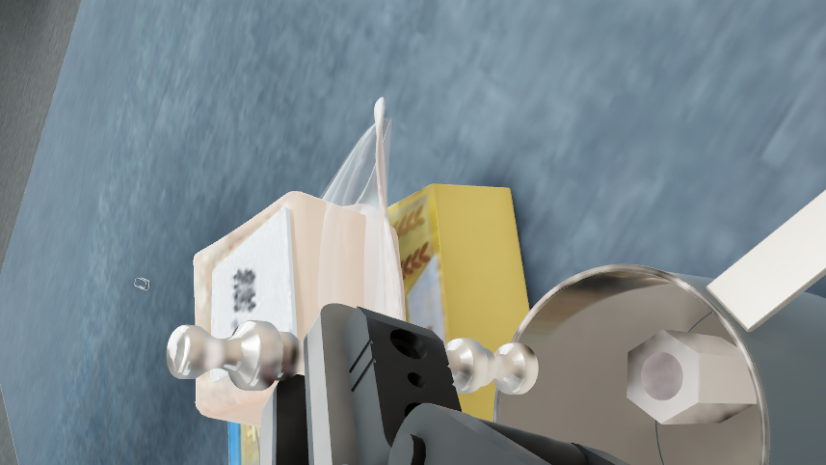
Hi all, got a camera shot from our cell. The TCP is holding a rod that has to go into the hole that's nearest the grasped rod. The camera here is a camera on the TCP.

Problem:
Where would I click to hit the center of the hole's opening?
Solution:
[661, 376]
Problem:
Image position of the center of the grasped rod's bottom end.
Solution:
[520, 368]
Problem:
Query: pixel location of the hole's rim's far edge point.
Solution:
[640, 375]
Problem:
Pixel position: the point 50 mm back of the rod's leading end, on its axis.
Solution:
[336, 359]
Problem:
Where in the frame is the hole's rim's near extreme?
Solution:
[683, 377]
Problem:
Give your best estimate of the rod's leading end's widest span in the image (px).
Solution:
51 px
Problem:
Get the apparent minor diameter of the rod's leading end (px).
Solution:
38 px
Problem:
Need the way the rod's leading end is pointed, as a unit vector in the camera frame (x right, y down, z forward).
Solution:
[0.71, 0.12, 0.70]
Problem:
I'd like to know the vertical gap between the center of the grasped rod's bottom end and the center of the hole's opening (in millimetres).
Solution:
44 mm
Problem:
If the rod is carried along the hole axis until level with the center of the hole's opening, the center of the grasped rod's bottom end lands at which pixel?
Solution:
[631, 375]
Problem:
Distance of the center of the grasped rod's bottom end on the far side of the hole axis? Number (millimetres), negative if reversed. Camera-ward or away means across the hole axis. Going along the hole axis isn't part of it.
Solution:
+9
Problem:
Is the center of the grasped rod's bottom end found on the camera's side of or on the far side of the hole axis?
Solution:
far side
